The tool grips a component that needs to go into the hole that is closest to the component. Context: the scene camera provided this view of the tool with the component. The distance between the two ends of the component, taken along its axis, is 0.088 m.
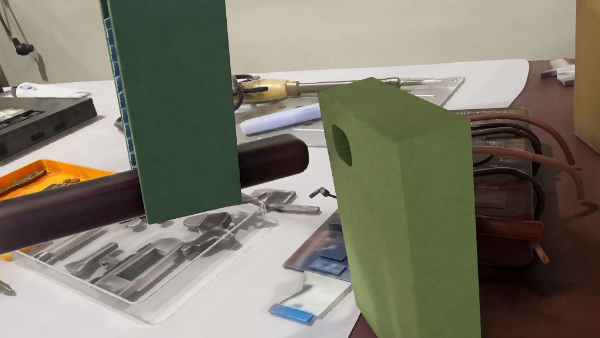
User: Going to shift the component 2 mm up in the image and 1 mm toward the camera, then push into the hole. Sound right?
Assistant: No. That move goes the wrong way. Swing the component's back end 3° down in the image and 9° away from the camera, pivoting on its leading end. Move the component 2 mm down in the image and 1 mm toward the camera. Then guide it straight in.
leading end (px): (303, 150)
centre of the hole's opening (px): (341, 145)
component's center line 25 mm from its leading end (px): (222, 170)
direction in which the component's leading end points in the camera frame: [0.90, -0.24, 0.36]
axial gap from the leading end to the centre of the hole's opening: 12 mm
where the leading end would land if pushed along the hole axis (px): (339, 139)
